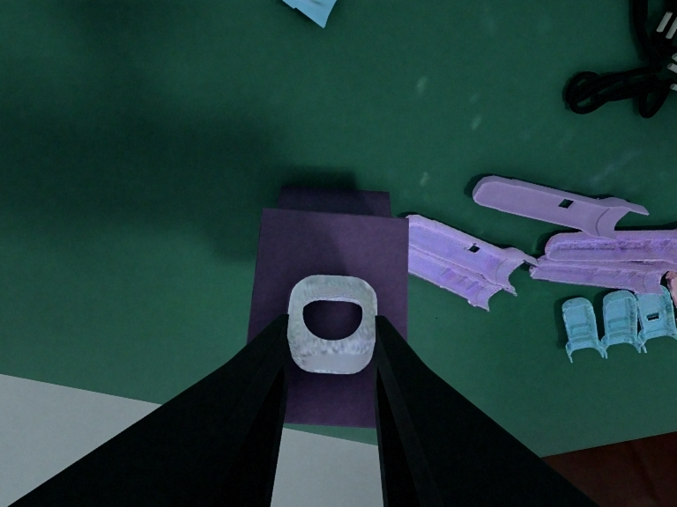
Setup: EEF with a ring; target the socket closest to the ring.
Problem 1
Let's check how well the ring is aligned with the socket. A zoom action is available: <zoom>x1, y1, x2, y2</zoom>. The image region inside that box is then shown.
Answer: <zoom>160, 240, 400, 480</zoom>
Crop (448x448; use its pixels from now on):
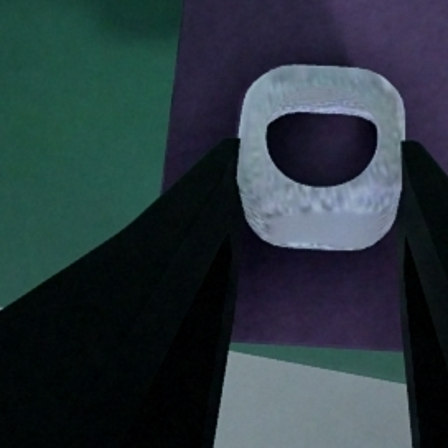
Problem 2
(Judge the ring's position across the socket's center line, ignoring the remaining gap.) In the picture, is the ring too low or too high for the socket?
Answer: It's too low in the picture.
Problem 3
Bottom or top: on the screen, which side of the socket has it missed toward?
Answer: bottom
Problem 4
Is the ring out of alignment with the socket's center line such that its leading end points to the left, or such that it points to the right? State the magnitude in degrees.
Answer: right, 1°
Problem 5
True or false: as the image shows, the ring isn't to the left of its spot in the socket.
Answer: True
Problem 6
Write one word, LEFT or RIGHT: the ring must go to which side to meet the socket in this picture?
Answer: LEFT
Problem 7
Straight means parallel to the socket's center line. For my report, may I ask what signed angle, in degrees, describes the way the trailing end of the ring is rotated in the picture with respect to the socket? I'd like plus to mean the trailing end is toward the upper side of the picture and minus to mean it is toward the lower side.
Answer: +21°
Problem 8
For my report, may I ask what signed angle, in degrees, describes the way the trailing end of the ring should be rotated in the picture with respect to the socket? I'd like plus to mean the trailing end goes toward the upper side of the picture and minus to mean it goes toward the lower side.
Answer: -21°
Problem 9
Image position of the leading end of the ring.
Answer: (321, 174)
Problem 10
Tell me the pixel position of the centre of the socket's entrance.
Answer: (310, 141)
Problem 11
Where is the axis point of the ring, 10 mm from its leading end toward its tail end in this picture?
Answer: (321, 148)
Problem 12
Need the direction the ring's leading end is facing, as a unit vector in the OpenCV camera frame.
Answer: [-0.02, 0.59, 0.81]
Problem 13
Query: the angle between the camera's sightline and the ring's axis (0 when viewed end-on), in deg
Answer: 24°
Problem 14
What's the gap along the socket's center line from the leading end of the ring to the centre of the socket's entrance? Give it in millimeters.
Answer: Can't tell exactly when looking along the axis: about 8 to 23 mm. A side view would help.
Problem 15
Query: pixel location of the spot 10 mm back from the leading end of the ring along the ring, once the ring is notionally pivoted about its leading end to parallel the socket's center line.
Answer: (323, 170)
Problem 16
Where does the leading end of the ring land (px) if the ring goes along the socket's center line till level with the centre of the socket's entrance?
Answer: (320, 176)
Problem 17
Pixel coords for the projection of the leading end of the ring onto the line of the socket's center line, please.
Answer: (311, 135)
